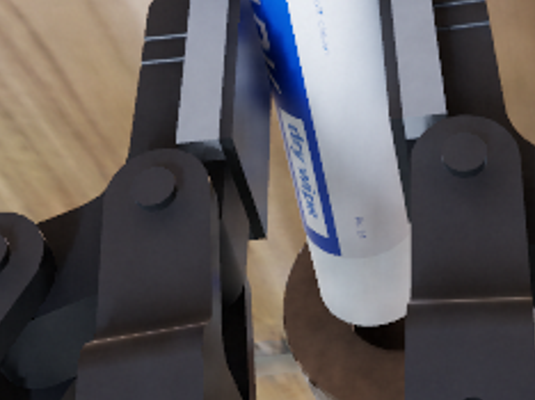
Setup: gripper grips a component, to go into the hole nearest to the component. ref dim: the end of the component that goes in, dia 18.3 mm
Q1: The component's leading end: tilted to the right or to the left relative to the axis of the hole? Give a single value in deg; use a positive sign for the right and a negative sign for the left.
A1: -6

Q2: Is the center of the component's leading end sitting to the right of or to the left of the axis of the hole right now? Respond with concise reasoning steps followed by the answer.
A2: Leading end at [373, 281], hole at [401, 293]
Gap along the axis ≈ 5.9 mm
Pushed straight in, it lands at [380, 297]
Its miss has a component of 21.4 px to the left
Scale that way ≈ 5.87 px/mm
Offset = 21.4 / 5.87 = 3.6 mm
Answer: Left

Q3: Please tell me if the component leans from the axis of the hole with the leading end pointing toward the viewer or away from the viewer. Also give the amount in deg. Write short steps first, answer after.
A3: If it were straight, the component would be seen about 29° from end-on
It's seen about 40° from end-on
Its tail end leans 40 - 29 = 11° away from the viewer, so its leading end points toward the viewer
Answer: Toward, 11°
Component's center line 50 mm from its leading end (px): [329, 54]
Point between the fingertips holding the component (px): [319, 2]
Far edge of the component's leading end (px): [358, 242]
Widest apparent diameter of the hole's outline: 120 px
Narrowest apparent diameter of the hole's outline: 109 px
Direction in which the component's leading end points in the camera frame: [0.13, 0.81, 0.57]
